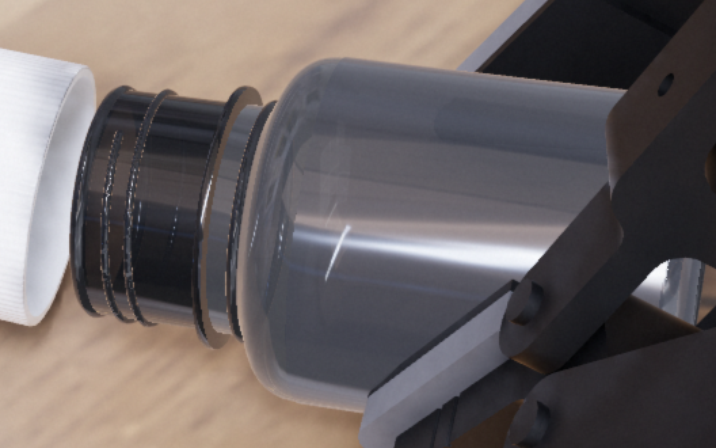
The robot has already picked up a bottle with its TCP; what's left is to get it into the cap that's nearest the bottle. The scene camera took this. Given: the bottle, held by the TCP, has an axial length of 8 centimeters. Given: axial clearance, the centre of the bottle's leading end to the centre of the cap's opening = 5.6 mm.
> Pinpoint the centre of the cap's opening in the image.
(60,196)
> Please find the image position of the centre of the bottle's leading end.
(104,201)
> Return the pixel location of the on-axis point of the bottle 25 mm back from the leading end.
(279,224)
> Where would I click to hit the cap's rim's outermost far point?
(82,201)
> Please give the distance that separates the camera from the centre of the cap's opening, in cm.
25.7 cm
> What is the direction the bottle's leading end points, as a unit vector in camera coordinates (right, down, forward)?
[-0.95, -0.14, 0.27]
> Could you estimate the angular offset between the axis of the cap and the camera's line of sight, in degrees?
79.0
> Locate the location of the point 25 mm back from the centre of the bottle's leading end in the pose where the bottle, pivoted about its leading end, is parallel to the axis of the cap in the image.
(280,238)
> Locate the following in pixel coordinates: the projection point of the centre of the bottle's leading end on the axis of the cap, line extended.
(100,205)
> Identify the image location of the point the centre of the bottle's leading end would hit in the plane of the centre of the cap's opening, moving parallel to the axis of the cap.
(66,193)
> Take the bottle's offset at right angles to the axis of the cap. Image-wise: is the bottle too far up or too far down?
Too far up
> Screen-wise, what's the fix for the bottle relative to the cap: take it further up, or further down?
Take it further down on the screen.
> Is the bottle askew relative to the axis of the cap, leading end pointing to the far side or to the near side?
Far side
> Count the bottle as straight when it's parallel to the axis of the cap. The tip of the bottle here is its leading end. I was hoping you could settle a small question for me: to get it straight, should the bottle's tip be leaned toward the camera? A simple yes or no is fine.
Yes
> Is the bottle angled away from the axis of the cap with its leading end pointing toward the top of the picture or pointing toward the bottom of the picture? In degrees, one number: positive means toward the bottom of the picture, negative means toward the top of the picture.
4.2
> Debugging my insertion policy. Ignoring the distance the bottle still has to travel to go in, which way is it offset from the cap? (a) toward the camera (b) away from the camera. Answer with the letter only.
b
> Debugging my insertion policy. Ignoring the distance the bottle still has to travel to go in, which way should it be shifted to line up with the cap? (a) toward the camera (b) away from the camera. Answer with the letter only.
a
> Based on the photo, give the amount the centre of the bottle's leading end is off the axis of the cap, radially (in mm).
3
